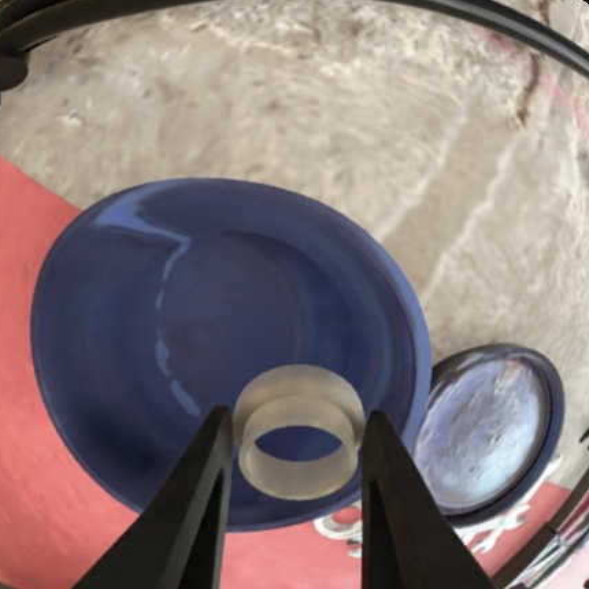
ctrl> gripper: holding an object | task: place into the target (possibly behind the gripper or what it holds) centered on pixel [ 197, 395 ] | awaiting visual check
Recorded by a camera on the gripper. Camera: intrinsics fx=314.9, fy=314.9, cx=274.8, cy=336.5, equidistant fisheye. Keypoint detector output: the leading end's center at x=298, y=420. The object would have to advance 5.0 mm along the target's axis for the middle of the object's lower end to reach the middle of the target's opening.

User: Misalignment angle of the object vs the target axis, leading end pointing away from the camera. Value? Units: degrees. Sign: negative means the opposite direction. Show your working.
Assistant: Leading end at x=298, y=420
10 mm back along its center line: x=298, y=443
If it were straight, that would be at x=298, y=439
The difference has a component of 3.9 px away from the camera
At about 3.11 px/mm, that's 3.9 / 3.11 = 1.3 mm
Its rear end leans asin(1.3 / 10) = 7° that way, so its leading end points towards the camera
=> -7
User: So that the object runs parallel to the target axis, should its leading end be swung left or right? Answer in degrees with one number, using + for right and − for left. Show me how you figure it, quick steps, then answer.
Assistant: Leading end at x=298, y=420
10 mm back along its center line: x=298, y=443
If it were straight, that would be at x=298, y=439
The difference has a component of 1.2 px right
At about 3.65 px/mm, that's 1.2 / 3.65 = 0.3 mm
Its rear end leans asin(0.3 / 10) = 2° that way, so its leading end points left
=> 2
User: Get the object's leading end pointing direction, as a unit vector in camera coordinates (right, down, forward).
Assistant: [0.07, -0.39, 0.92]
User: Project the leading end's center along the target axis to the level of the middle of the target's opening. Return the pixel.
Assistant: x=298, y=412
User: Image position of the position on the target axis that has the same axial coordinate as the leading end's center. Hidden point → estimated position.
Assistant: x=192, y=402
